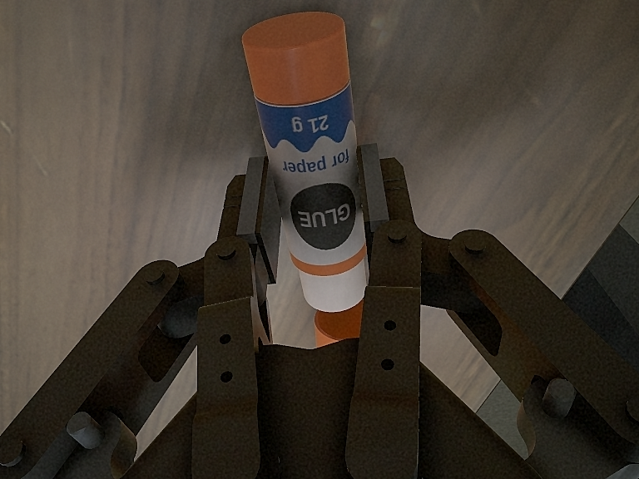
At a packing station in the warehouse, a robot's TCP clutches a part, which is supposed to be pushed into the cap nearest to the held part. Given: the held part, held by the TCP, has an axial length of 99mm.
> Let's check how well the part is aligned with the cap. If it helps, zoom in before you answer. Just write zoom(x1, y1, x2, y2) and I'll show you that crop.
zoom(130, 70, 520, 460)
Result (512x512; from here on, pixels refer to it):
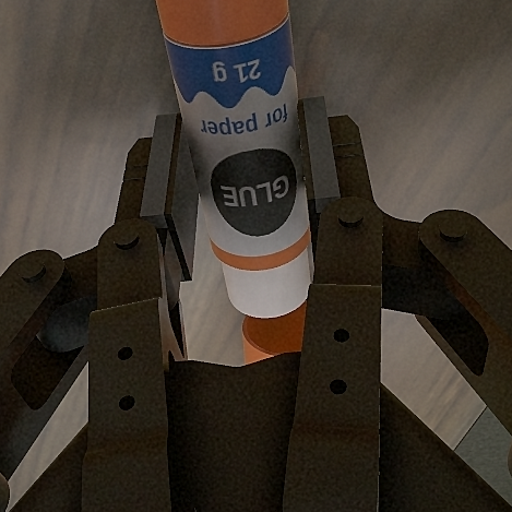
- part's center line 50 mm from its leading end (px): (246,146)
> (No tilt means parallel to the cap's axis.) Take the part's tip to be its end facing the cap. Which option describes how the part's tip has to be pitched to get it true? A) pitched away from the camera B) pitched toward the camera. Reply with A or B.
B
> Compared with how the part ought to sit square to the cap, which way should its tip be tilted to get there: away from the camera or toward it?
Toward it
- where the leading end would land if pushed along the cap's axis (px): (270,322)
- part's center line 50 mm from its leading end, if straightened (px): (263,130)
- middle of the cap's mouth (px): (287,325)
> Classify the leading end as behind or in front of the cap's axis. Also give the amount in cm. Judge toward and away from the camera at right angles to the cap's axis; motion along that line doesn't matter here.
behind, 0.18 cm
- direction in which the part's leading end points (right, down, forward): [0.13, 0.76, 0.63]
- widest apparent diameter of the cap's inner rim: 82 px
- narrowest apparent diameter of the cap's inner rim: 53 px
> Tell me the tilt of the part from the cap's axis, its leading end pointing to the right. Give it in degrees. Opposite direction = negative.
+5
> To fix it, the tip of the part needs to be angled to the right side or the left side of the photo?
It needs to be angled to the left side.
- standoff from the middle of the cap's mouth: 1.33 cm
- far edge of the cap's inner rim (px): (286,300)
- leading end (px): (269,286)
